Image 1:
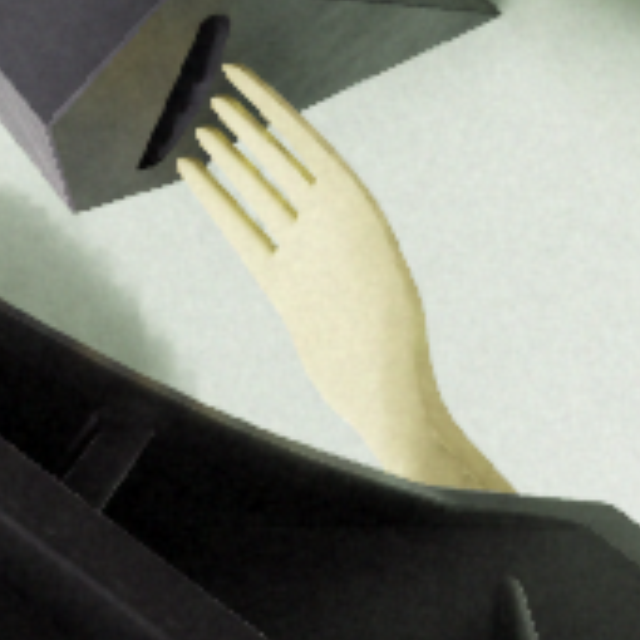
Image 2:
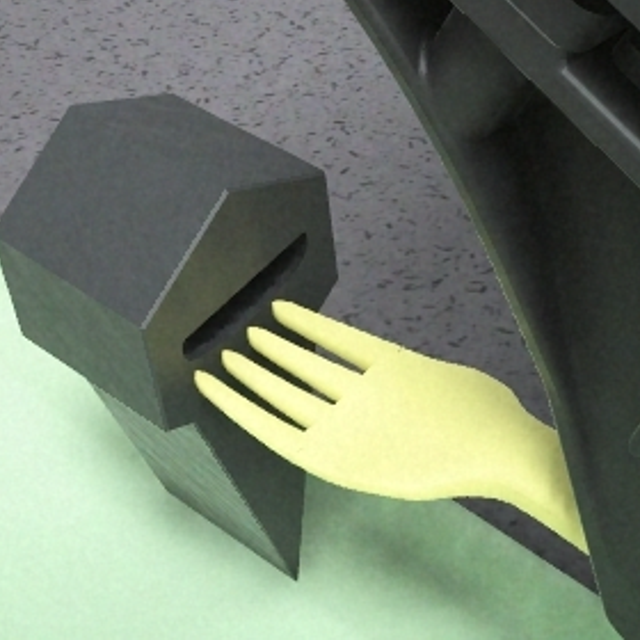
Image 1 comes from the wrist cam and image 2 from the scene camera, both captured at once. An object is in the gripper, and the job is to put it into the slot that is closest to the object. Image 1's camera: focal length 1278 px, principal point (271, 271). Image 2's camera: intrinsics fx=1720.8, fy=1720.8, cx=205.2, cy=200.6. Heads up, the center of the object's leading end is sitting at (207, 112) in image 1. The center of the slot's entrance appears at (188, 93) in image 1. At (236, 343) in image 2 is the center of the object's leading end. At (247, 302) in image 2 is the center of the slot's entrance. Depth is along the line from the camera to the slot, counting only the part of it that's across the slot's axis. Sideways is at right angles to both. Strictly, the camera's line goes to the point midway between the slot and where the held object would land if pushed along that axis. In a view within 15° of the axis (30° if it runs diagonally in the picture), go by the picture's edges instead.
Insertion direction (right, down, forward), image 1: [-0.61, -0.72, 0.33]
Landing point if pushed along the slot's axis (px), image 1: (204, 109)
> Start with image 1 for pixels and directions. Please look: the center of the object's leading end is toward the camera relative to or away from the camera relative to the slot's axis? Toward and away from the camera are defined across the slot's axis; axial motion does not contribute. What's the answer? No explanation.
Away
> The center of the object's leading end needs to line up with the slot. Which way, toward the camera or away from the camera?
Toward
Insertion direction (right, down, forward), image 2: [-0.72, -0.40, 0.57]
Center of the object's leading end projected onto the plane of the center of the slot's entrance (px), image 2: (233, 341)
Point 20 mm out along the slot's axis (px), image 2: (346, 360)
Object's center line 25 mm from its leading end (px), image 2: (360, 418)
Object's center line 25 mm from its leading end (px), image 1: (319, 239)
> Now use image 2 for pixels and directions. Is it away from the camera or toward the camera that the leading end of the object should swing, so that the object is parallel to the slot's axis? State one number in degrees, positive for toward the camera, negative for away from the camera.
0
